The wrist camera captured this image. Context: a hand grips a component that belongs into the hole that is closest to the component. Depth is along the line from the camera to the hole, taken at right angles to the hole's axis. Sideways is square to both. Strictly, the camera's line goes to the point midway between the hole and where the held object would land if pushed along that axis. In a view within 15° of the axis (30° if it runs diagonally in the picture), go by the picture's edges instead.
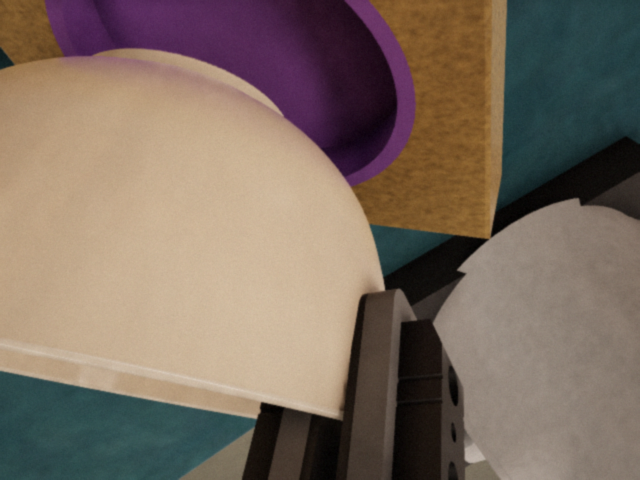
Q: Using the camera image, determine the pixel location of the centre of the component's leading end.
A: (184, 111)
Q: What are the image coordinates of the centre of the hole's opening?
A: (228, 81)
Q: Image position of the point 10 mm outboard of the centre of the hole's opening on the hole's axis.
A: (213, 113)
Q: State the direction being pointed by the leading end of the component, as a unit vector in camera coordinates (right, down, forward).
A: [0.17, -0.94, 0.30]
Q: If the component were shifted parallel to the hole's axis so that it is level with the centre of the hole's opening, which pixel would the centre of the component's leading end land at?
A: (198, 85)
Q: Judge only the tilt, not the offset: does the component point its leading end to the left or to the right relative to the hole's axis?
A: left
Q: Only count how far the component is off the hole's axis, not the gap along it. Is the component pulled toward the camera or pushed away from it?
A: pushed
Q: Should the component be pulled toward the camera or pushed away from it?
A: pulled
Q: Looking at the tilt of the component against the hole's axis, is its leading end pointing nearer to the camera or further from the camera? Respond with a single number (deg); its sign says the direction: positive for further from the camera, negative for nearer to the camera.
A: -7
